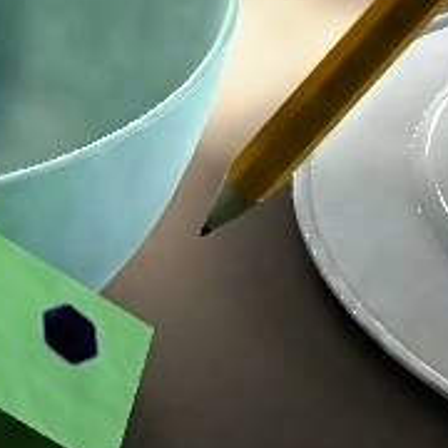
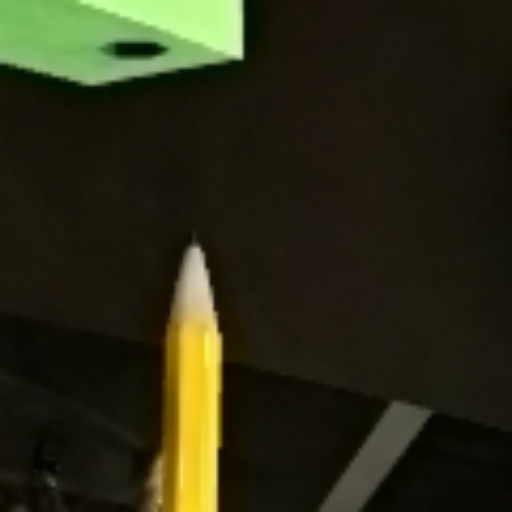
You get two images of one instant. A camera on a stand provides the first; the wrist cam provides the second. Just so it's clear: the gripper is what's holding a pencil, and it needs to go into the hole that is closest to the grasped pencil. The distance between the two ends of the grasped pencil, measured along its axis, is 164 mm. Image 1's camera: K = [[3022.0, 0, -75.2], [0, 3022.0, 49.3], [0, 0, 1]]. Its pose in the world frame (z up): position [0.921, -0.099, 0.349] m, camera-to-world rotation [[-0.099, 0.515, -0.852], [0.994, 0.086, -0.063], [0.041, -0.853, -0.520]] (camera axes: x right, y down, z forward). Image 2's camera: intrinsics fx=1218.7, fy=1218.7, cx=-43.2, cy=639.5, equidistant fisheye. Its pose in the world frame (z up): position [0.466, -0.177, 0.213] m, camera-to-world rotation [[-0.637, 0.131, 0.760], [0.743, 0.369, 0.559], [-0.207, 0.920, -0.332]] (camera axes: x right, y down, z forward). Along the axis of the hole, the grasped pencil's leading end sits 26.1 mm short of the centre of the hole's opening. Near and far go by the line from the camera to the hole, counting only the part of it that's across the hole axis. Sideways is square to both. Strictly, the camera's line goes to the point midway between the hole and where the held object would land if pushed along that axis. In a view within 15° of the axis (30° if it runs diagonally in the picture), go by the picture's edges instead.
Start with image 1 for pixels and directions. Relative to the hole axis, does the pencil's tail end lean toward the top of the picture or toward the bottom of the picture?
Up
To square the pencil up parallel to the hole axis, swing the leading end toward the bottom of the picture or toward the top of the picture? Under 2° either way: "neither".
Up
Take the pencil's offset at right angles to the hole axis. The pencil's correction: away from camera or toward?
Toward the camera.
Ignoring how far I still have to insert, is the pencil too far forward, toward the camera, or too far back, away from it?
It's too far back.
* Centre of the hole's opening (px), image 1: (70, 334)
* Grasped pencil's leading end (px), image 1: (201, 234)
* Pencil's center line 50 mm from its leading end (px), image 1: (386, 29)
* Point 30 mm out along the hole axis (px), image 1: (180, 238)
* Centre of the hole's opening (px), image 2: (133, 49)
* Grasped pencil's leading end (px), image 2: (193, 229)
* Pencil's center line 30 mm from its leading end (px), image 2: (190, 443)
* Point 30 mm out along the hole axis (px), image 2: (135, 255)
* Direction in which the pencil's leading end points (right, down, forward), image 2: [0.02, -0.99, -0.12]
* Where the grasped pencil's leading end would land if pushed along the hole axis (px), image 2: (190, 49)
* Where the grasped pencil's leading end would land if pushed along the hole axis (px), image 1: (106, 317)
